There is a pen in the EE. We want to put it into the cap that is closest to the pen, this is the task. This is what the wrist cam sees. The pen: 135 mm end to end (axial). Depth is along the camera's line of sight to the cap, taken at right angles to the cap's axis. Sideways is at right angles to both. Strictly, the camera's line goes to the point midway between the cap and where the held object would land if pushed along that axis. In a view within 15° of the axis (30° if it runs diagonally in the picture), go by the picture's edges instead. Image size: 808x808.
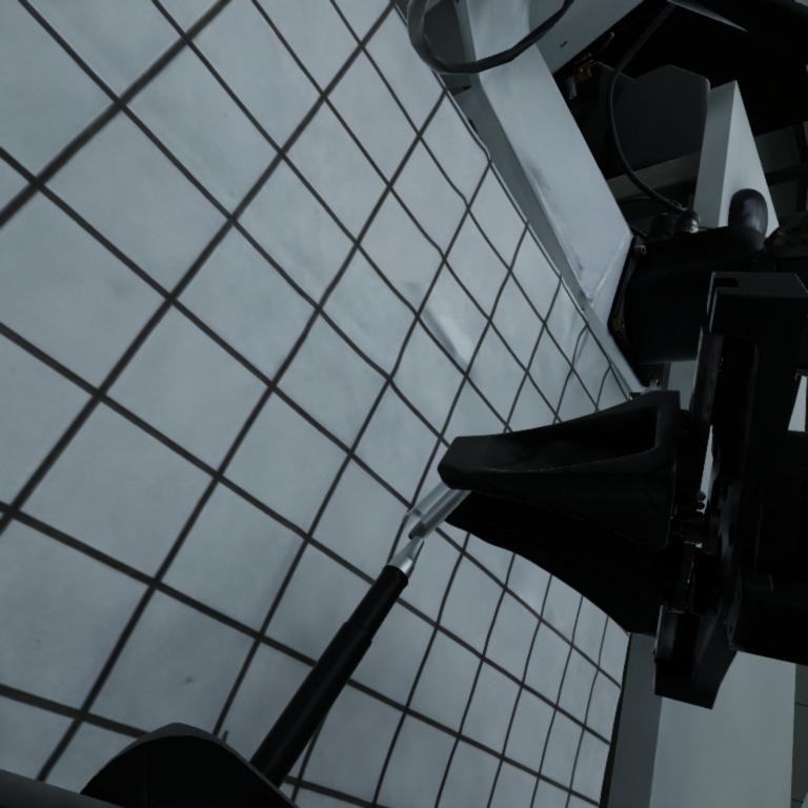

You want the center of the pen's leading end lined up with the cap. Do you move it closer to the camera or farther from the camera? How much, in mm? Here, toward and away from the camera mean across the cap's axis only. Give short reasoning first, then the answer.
Leading end at (419, 539), cap at (414, 527)
Gap along the axis ≈ 1.0 mm
Pushed straight in, it lands at (421, 537)
Its miss has a component of 2.2 px farther from the camera
Scale that way ≈ 1.91 px/mm
Offset = 2.2 / 1.91 = 1.2 mm
Answer: Closer, 1.2 mm
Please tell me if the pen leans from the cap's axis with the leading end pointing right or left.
Left
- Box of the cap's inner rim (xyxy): [403, 515, 426, 539]
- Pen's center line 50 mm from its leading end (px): (329, 676)
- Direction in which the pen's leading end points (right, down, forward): [0.47, -0.52, 0.71]
